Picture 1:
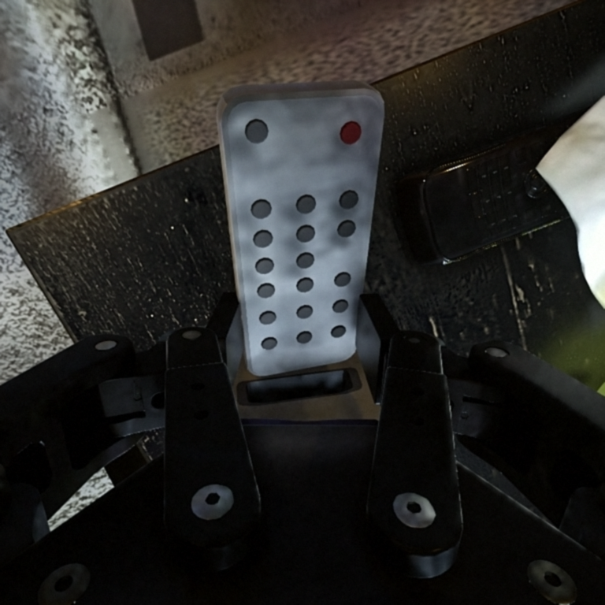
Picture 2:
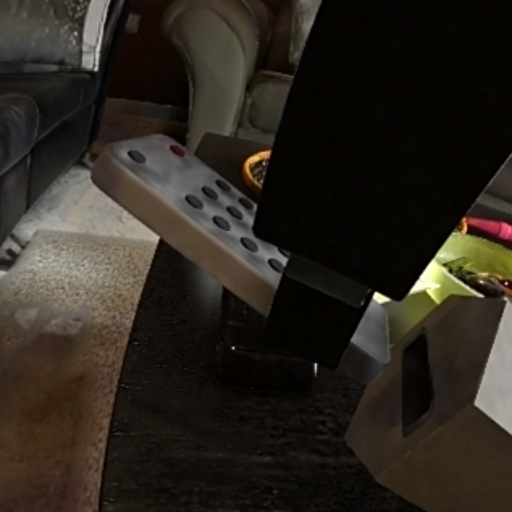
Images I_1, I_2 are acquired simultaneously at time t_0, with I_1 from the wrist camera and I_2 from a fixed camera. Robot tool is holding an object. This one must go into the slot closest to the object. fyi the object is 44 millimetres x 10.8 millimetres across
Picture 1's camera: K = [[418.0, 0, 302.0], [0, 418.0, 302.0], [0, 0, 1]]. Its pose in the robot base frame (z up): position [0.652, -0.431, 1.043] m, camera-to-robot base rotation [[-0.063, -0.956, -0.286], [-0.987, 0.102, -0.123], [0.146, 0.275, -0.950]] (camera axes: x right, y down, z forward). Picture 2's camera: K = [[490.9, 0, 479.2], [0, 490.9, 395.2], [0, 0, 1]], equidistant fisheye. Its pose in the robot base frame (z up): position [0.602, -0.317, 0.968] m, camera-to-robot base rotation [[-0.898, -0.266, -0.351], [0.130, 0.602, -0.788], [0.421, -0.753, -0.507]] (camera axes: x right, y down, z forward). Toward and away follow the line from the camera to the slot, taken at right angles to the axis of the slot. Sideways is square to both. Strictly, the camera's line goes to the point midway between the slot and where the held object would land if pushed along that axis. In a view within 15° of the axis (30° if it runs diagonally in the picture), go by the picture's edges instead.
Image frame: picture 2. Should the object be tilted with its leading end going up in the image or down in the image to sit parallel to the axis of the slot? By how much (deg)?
1° down
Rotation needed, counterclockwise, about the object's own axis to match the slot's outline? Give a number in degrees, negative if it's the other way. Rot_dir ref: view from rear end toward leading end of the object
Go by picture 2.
-5
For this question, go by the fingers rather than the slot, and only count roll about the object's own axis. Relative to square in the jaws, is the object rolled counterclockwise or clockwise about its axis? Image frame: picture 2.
Counterclockwise
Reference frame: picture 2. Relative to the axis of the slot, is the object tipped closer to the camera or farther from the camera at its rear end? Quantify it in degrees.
1° farther
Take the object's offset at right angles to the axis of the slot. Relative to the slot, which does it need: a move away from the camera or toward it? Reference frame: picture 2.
toward
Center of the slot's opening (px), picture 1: (299, 386)
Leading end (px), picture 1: (300, 361)
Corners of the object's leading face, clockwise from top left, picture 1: (251, 361), (342, 345), (349, 361), (255, 379)
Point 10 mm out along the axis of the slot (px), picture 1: (299, 371)
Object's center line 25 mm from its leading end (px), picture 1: (300, 313)
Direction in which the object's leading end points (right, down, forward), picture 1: [-0.01, 0.79, 0.62]
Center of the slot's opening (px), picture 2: (416, 374)
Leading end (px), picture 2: (381, 347)
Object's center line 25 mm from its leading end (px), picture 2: (318, 299)
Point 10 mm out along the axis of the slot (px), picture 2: (393, 356)
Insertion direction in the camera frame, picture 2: [0.65, 0.55, 0.52]
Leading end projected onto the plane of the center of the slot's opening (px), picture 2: (415, 374)
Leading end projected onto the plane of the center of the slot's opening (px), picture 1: (300, 385)
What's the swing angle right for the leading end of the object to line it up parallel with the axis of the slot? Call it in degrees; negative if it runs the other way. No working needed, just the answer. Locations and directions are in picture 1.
0
